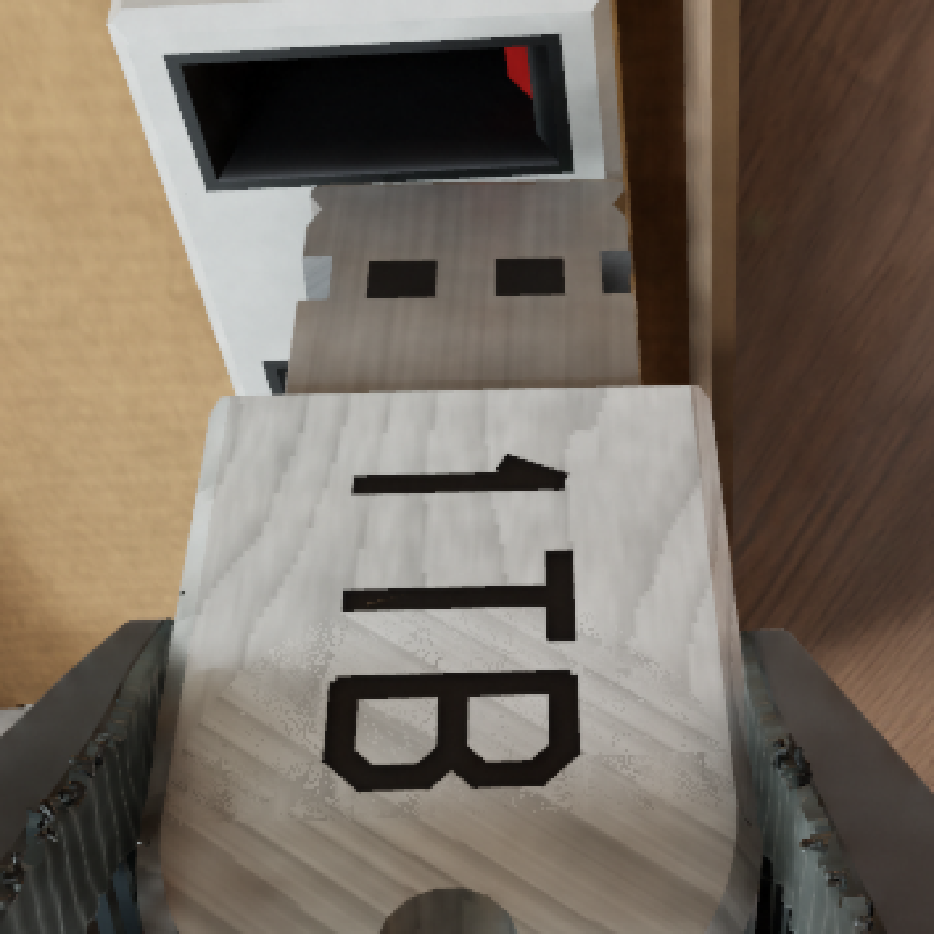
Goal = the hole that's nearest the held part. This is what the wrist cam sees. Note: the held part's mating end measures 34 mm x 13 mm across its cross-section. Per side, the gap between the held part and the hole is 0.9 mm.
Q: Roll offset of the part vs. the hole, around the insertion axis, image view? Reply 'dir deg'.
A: cw 4

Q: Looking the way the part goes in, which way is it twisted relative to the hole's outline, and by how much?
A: Clockwise, 4°

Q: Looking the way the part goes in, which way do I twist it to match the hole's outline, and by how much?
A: Counterclockwise, 4°

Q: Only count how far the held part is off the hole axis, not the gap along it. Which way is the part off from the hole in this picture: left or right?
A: right

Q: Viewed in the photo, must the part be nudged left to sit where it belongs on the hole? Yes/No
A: Yes

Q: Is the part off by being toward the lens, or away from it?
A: Away from the lens, 6 mm.

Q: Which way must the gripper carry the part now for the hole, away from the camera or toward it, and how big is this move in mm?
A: Toward the camera, 6 mm.

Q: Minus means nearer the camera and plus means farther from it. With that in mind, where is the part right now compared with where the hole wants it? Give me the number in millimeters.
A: +6 mm

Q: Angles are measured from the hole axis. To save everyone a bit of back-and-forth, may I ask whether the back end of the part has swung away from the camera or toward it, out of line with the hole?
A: Toward

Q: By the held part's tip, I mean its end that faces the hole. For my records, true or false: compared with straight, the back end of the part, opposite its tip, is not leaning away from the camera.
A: True
